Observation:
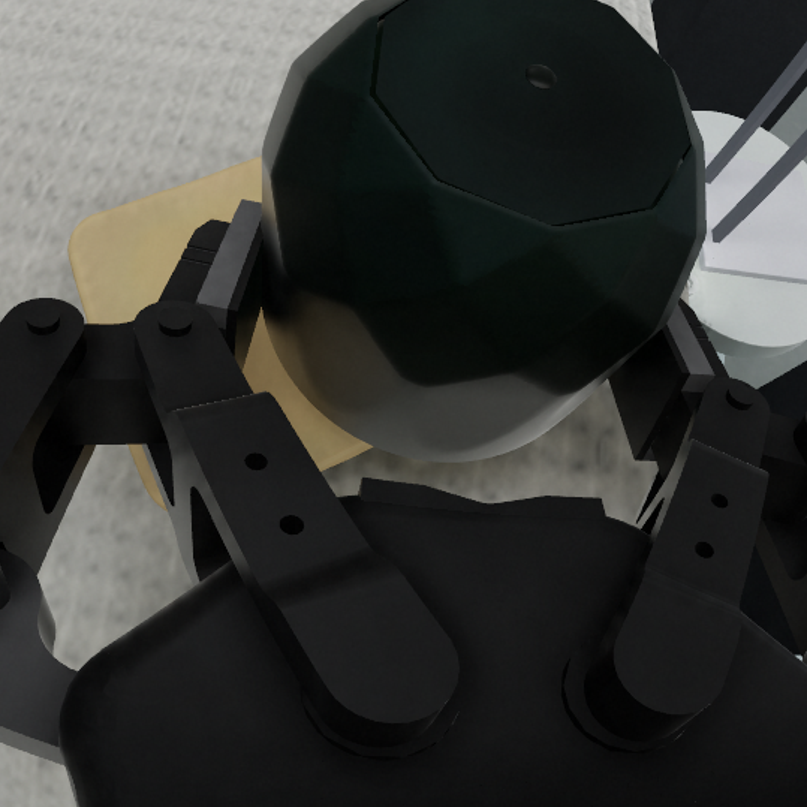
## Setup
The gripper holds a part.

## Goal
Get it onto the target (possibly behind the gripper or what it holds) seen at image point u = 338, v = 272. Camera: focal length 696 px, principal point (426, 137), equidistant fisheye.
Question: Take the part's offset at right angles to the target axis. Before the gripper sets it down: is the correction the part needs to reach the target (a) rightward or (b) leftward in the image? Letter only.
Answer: b
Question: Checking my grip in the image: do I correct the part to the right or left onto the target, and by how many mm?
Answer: Left, 22.4 mm
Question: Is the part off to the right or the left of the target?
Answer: It's off to the right.
